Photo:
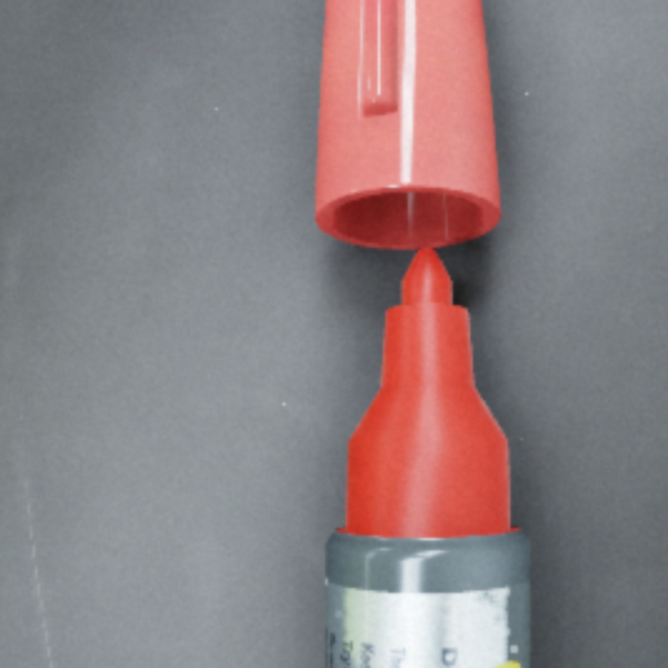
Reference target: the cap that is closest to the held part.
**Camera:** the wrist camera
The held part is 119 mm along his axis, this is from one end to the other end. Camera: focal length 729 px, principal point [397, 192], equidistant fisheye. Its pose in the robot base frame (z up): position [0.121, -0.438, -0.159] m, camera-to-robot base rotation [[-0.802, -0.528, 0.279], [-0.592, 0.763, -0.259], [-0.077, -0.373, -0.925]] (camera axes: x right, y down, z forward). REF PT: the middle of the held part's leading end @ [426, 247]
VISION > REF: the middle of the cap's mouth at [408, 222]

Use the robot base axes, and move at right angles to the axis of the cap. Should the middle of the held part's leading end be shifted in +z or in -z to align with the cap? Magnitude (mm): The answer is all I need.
-z, 0.2 mm
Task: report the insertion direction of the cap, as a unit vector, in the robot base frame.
[0.60, -0.80, 0.00]
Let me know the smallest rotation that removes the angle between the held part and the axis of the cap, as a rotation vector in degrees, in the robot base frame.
[0, 0, 1]
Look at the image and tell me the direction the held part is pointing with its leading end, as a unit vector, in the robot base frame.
[0.59, -0.81, 0.00]
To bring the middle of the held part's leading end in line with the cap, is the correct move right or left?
left
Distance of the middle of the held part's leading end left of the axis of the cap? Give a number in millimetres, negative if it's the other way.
-1.7
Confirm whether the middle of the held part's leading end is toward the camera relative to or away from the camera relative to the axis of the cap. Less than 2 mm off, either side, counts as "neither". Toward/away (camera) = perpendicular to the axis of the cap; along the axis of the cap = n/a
neither
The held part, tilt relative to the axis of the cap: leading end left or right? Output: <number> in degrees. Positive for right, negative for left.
+0.8
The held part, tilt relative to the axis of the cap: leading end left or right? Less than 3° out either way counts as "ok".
ok
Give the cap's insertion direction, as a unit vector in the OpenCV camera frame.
[-0.01, -0.93, 0.37]
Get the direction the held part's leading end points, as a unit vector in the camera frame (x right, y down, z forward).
[0.00, -0.93, 0.38]
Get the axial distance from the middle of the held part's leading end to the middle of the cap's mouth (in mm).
2.7 mm
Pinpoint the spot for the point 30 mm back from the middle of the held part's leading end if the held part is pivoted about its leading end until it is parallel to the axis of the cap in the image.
[433, 571]
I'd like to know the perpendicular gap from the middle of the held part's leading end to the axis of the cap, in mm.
1.7 mm
